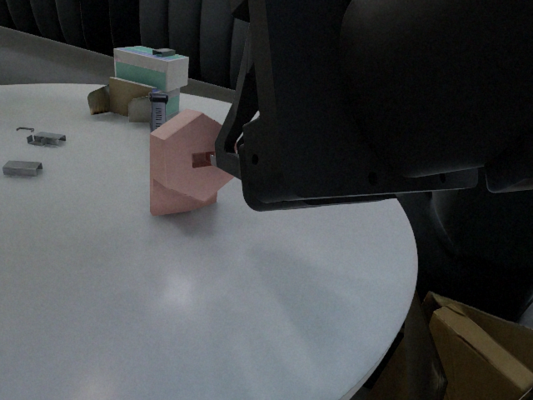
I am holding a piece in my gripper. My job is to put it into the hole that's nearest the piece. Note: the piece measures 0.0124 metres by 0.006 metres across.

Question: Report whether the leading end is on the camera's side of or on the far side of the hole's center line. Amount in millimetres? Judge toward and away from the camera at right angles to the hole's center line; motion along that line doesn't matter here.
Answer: 2.7 mm to the camera's side
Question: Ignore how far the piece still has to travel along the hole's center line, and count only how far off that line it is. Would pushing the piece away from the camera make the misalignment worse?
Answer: No
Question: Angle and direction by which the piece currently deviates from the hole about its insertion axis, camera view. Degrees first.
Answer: 6° counterclockwise
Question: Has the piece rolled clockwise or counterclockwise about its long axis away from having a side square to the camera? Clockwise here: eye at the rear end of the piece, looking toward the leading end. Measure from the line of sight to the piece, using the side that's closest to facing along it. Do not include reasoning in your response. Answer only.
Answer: Counterclockwise
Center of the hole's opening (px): (203,159)
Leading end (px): (220,157)
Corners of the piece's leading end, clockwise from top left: (209,154), (229,150), (229,160), (210,164)
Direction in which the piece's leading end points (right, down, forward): [-0.60, -0.33, 0.73]
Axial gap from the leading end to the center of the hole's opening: 20.2 mm
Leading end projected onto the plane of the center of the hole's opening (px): (203,150)
